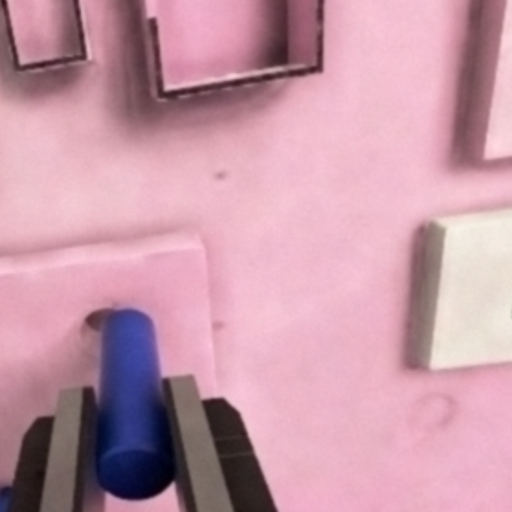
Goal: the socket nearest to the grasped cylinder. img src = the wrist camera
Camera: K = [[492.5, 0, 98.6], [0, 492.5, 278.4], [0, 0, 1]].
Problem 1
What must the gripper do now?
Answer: Swing the grasped cylinder's tail end 4.5 deg toward the viewer, pivoting on its leading end. Shift the grasped cylinder 5.8 mm to the left and 4.9 mm away from the viewer. Then slide it straight in.

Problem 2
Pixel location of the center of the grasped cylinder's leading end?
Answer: [127, 331]

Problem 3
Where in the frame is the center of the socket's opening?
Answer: [107, 333]

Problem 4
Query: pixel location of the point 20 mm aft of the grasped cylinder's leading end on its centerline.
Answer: [130, 377]

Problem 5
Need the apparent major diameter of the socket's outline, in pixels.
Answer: 54

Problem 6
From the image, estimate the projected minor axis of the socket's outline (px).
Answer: 48

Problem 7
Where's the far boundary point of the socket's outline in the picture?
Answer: [108, 357]

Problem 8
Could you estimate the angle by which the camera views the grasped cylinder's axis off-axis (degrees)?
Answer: 33.9

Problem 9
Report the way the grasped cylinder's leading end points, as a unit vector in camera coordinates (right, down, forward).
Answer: [0.02, -0.47, 0.88]

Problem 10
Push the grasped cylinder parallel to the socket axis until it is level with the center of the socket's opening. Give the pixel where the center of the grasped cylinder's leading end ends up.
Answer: [127, 318]

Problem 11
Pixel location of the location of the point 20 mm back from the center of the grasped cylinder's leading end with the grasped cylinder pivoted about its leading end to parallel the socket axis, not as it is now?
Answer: [129, 372]

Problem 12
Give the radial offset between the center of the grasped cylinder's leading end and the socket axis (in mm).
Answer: 7.6
